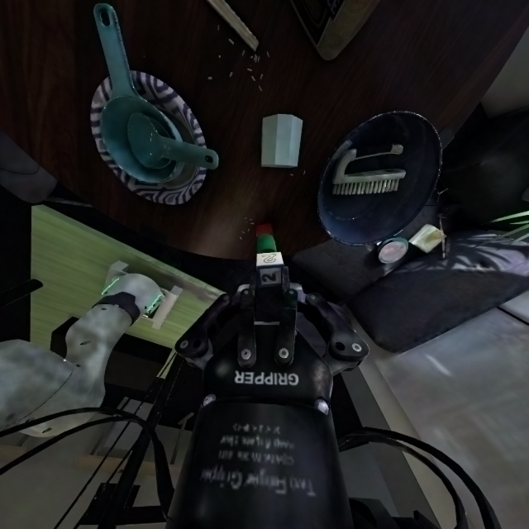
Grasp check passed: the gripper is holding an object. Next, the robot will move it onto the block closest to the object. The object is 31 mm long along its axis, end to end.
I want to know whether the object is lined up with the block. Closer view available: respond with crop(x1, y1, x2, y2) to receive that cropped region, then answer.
crop(220, 220, 320, 320)
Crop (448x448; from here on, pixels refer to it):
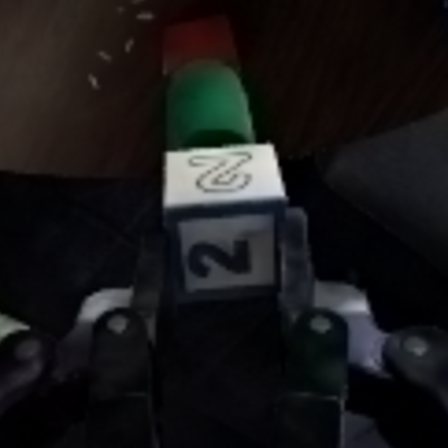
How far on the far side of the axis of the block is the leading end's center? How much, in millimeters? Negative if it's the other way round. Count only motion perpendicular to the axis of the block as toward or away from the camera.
1.6
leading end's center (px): (222, 192)
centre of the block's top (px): (213, 169)
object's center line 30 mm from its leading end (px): (228, 251)
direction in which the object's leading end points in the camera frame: [-0.02, -0.51, 0.86]
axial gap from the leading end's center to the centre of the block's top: 12.2 mm
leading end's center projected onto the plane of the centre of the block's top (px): (220, 173)
